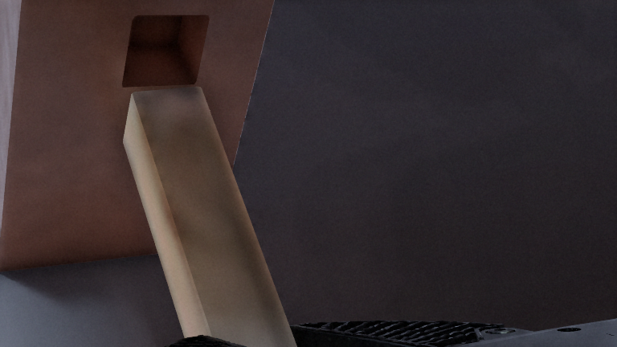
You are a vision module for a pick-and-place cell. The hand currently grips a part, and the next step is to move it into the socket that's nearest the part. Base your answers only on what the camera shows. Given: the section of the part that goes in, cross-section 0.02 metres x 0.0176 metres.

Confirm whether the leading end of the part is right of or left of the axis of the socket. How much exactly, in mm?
left, 7.0 mm

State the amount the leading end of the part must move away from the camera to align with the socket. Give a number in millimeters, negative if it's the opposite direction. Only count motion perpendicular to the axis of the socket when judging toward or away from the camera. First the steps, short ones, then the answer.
Leading end at x=161, y=112, socket at x=165, y=51
Gap along the axis ≈ 4.8 mm
Pushed straight in, it lands at x=155, y=99
Its miss has a component of 40.4 px away from the camera
Scale that way ≈ 3.11 px/mm
Offset = 40.4 / 3.11 = 13.0 mm
=> -13.0

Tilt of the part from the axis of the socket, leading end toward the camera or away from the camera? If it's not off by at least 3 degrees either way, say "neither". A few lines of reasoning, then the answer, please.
Leading end at x=161, y=112
50 mm back along its center line: x=217, y=288
If it were straight, that would be at x=227, y=260
The difference has a component of 25.3 px away from the camera
At about 2.84 px/mm, that's 25.3 / 2.84 = 8.9 mm
Its tail end leans asin(8.9 / 50) = 10° that way, so its leading end points toward the camera
=> toward

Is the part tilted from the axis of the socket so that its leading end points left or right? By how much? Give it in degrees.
right, 5 degrees

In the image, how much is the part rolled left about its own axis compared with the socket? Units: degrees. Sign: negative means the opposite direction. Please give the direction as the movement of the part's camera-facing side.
4
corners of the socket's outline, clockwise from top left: x=132, y=15, x=210, y=13, x=195, y=84, x=121, y=88
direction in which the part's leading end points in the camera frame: [-0.31, -0.80, 0.51]
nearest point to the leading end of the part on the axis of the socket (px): x=171, y=63
